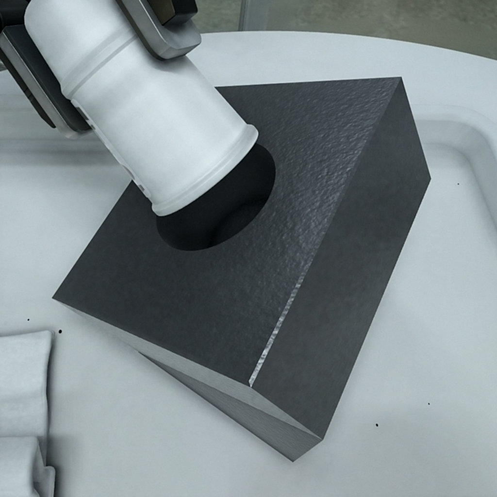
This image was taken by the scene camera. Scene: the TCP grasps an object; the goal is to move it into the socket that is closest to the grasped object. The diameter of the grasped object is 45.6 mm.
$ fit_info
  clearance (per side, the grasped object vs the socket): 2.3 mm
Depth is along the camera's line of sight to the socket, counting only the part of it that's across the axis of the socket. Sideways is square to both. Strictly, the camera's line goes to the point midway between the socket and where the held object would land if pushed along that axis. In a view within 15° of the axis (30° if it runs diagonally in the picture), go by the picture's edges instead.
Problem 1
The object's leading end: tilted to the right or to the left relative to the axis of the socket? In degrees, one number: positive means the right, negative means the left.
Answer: 1
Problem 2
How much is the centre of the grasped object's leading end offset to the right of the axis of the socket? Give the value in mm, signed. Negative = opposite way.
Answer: 2.8
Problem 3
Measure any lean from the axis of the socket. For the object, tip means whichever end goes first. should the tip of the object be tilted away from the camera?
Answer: yes
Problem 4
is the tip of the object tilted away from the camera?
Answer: no
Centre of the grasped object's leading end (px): (206, 172)
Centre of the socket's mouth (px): (213, 192)
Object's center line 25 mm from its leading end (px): (159, 114)
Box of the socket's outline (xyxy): [156, 140, 275, 250]
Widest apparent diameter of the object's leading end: 131 px
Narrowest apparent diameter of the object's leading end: 27 px
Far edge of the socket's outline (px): (189, 162)
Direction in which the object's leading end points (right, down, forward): [0.60, 0.71, 0.37]
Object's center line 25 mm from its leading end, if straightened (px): (165, 121)
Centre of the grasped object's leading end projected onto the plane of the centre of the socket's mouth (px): (219, 188)
